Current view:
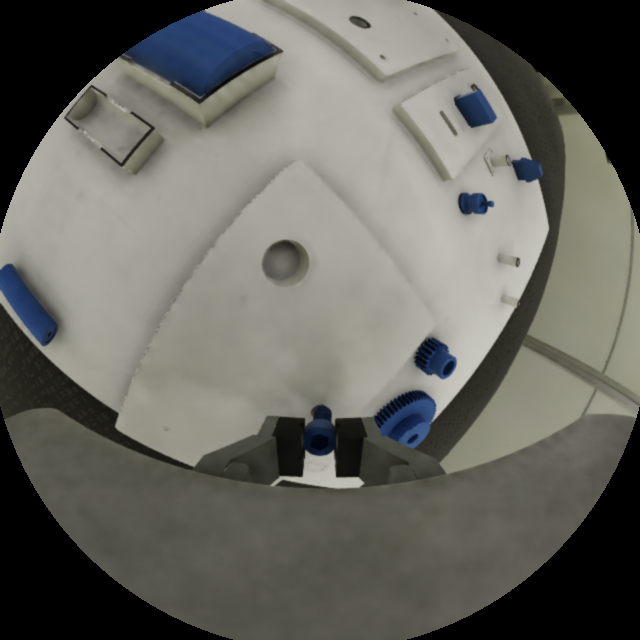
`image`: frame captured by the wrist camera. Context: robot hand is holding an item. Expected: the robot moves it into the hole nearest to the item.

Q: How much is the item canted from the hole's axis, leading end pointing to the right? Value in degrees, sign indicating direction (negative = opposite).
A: +12.8
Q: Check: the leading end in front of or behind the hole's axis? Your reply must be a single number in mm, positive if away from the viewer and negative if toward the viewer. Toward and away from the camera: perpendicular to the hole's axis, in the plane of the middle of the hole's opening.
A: -3.6
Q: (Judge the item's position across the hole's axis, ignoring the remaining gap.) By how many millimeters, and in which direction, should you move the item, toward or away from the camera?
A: 3.6 mm away from the camera
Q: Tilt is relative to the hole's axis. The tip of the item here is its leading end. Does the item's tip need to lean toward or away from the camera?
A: It needs to lean toward the camera.
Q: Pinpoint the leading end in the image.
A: (323, 413)
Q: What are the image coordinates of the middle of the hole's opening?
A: (319, 411)
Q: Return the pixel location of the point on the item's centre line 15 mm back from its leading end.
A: (321, 426)
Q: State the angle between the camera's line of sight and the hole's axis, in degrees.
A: 47.4
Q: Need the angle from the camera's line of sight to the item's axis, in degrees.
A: 23.1
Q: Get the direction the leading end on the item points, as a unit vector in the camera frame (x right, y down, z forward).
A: [0.06, 0.01, 1.00]
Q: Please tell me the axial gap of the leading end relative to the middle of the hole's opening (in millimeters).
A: 5.4
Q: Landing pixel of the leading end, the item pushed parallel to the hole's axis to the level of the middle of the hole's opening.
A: (319, 406)
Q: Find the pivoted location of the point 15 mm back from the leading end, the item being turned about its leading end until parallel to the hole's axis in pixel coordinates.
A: (334, 435)
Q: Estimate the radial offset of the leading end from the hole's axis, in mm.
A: 3.8
